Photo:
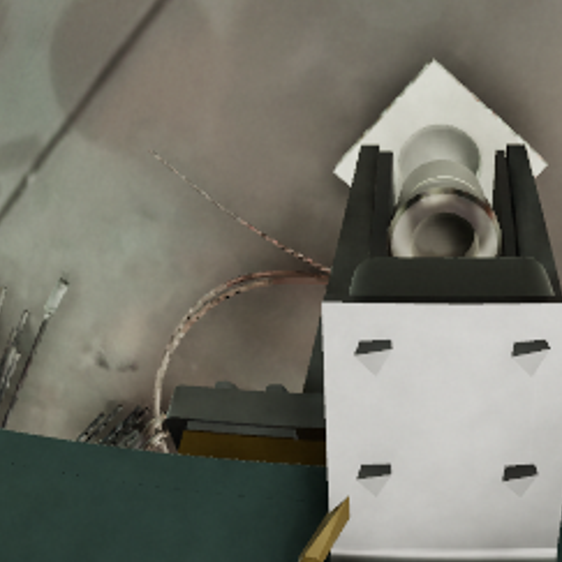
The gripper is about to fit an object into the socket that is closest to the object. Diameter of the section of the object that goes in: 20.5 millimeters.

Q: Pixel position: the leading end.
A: [441, 201]

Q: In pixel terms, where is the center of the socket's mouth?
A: [439, 166]

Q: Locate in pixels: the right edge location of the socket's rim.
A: [482, 166]

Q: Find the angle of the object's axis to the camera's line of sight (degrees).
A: 11 degrees

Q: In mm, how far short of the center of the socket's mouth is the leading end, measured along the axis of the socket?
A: Can't tell exactly when looking along the axis: about 10 to 33 mm. A look from the side would settle it.

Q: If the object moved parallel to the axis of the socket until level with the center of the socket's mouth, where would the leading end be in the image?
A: [440, 178]

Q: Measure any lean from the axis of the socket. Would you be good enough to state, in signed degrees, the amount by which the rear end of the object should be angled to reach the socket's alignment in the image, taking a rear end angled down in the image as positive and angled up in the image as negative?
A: +2°

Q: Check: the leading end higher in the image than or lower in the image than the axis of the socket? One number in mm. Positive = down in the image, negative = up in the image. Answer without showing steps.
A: 3.4

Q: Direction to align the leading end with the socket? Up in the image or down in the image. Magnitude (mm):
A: up, 3.4 mm

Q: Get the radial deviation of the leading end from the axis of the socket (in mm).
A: 3.4 mm
